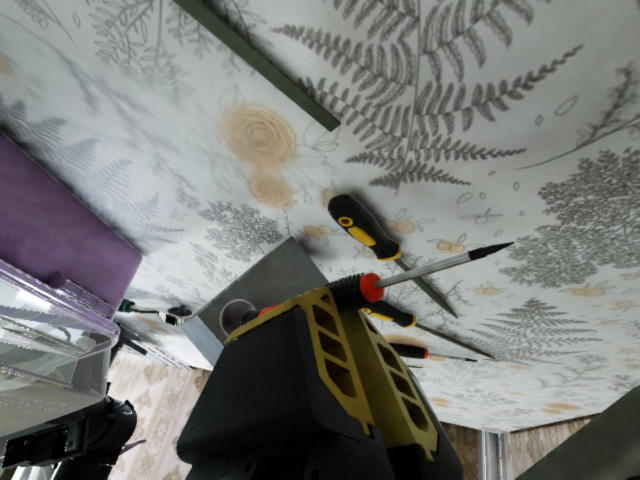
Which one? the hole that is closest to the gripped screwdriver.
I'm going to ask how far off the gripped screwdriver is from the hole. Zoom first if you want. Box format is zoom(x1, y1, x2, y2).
zoom(190, 280, 300, 390)
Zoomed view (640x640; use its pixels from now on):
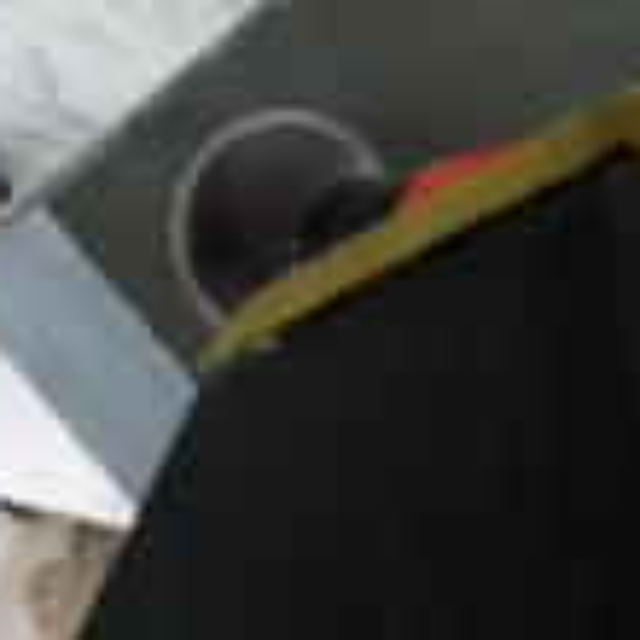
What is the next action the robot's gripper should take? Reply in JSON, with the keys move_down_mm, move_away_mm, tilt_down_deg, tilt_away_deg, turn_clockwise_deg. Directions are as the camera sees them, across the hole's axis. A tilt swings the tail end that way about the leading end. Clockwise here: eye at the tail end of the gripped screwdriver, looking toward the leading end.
{"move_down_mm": -5.5, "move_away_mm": -1.2, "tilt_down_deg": -2, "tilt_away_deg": -5, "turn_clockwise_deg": 0}
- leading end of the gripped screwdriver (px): (359,261)
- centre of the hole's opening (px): (290,230)
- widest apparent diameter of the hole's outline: 220 px
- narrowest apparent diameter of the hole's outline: 206 px
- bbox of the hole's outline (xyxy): [183, 122, 391, 342]
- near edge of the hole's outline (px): (190,272)
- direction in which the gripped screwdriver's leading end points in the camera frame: [-0.62, 0.32, 0.71]
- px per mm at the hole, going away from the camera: 9.6
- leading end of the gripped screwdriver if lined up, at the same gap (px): (327,212)
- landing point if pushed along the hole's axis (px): (321,276)
